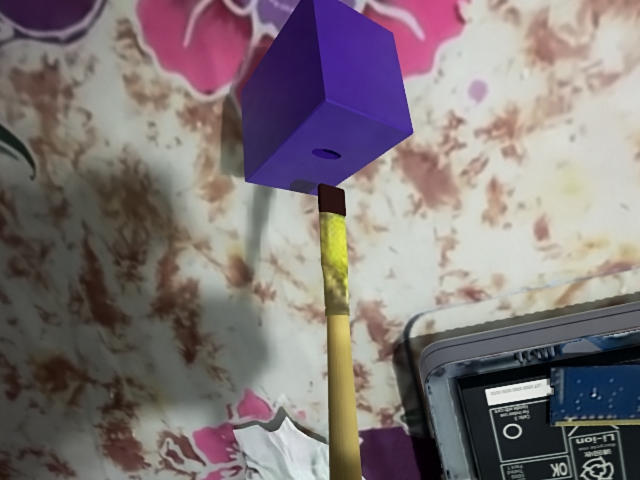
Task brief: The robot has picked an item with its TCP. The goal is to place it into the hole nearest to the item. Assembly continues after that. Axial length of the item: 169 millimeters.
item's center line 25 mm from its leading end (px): (334, 262)
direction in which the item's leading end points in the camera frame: [-0.04, -0.95, 0.31]
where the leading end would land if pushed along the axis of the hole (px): (327, 156)
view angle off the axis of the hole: 60°
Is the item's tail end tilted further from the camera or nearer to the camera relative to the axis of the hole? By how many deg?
1° nearer
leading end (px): (331, 186)
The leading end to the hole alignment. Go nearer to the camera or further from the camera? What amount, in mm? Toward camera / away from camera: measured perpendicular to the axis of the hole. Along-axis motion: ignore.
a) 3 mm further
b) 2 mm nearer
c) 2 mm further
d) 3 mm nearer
b
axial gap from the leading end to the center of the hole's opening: 11 mm
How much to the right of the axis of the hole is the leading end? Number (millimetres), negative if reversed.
0
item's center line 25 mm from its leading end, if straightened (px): (340, 262)
